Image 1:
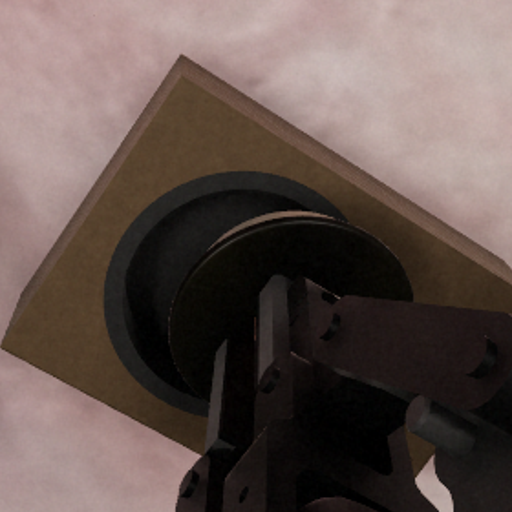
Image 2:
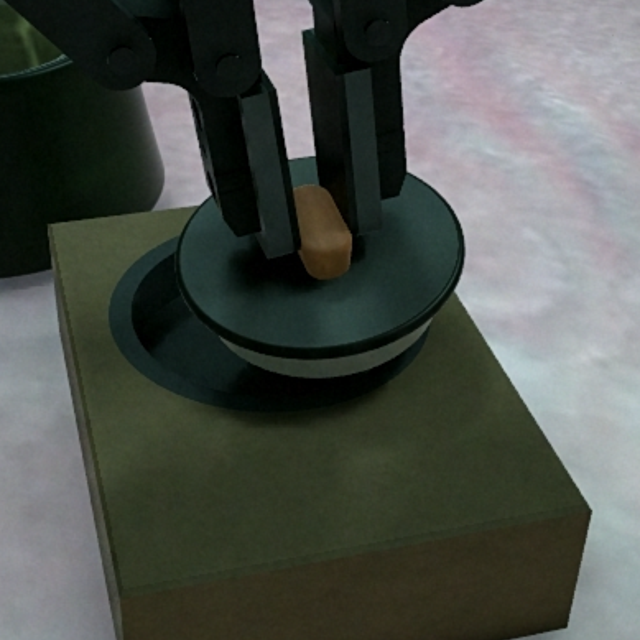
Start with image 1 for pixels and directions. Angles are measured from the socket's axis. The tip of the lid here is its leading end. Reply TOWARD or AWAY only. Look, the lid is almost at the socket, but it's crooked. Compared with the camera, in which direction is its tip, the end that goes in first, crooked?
TOWARD
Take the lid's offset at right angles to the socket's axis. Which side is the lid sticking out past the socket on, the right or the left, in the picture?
right
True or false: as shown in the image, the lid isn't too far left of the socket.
True
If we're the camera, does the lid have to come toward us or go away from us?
away from us
